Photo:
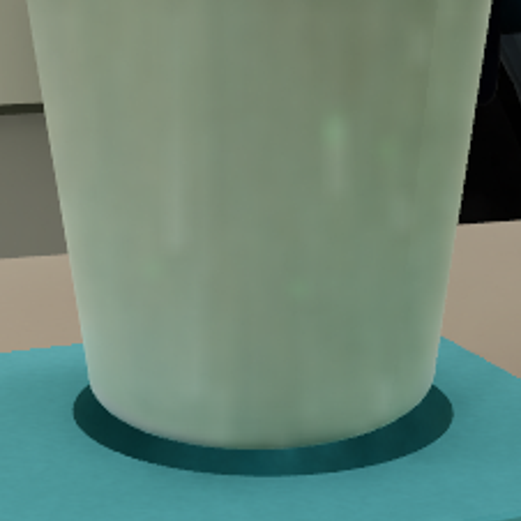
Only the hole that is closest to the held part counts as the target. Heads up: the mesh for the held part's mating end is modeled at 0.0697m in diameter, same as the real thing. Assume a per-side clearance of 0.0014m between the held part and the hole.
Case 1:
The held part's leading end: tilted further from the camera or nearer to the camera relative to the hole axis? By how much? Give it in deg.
5° further

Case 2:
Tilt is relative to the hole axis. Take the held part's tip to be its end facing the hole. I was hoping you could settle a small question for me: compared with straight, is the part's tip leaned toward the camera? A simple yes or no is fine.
No

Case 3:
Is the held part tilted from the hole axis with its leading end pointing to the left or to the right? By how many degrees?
1° right

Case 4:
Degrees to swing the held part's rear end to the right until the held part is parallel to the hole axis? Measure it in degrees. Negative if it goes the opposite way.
1

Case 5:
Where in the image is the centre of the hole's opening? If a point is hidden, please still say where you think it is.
(262, 404)

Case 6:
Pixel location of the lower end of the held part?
(261, 379)

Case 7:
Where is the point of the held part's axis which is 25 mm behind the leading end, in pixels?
(260, 246)

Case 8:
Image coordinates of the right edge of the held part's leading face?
(430, 377)

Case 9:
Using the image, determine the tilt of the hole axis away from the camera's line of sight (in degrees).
71

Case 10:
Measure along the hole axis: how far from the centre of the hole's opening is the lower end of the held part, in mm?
4.6 mm

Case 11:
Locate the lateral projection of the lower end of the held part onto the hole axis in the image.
(262, 380)

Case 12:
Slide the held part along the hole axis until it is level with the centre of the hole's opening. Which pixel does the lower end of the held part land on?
(260, 403)

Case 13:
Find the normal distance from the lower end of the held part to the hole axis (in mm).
0.7
